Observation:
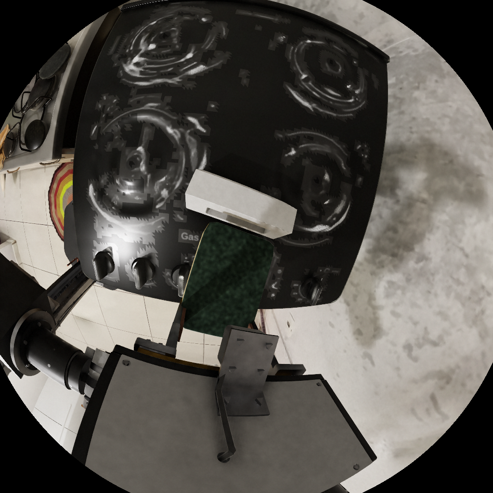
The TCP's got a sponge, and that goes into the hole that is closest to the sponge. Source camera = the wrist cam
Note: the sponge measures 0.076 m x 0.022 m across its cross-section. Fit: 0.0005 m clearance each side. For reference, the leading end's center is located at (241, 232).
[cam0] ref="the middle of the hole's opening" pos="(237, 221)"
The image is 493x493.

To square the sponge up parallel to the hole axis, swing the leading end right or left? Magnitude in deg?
0°
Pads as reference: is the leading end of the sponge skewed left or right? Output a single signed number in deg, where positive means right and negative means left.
0
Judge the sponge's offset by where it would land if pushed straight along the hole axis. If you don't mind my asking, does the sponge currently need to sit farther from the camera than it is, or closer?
farther
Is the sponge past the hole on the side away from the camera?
No
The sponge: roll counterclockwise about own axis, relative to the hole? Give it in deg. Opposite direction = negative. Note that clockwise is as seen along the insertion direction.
-1
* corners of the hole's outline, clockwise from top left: (206, 207), (271, 231), (264, 234), (205, 212)
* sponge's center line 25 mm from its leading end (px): (234, 255)
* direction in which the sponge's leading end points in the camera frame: [0.28, -0.94, 0.17]
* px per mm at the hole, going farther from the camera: 0.3
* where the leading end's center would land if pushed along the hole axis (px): (245, 219)
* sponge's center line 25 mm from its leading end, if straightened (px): (234, 255)
